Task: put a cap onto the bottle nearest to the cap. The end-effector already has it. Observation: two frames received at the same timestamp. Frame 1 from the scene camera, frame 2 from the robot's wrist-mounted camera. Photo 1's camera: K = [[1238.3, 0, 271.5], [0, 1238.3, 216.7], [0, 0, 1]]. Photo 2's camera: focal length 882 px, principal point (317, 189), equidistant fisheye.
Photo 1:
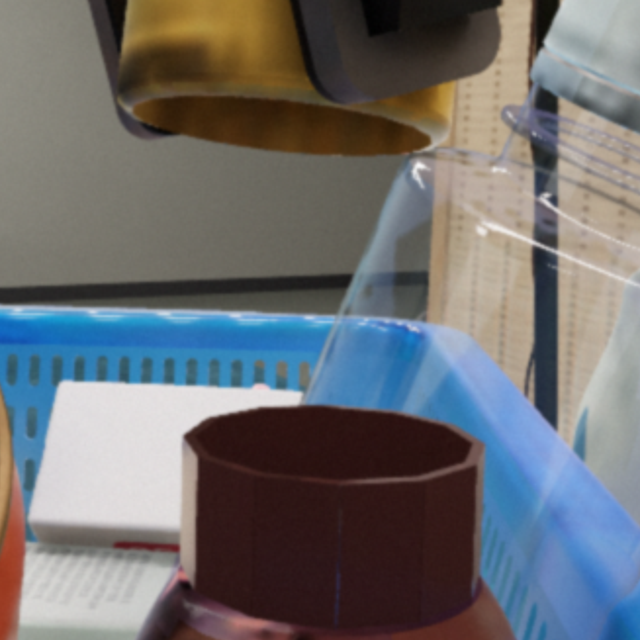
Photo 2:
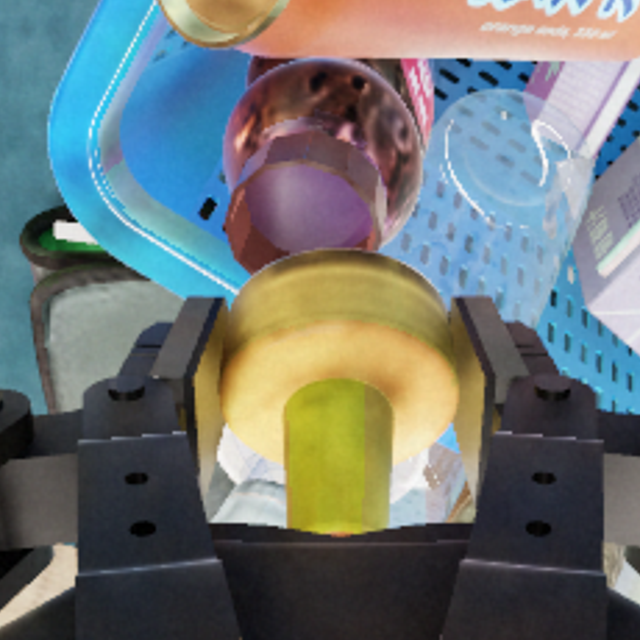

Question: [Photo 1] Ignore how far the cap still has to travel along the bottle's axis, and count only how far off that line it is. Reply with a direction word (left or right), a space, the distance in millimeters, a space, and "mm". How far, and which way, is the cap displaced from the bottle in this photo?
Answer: left 7 mm
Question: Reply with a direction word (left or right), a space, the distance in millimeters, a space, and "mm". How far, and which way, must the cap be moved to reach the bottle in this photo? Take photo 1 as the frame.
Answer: right 7 mm
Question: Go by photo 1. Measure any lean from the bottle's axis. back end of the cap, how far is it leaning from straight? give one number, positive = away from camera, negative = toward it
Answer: +10.2°
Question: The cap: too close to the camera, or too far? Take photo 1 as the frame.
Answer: Too far
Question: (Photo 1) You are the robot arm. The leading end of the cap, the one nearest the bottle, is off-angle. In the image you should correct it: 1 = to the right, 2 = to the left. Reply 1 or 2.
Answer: 1
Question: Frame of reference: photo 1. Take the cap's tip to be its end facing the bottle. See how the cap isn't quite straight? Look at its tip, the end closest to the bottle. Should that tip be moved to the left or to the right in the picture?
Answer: Right
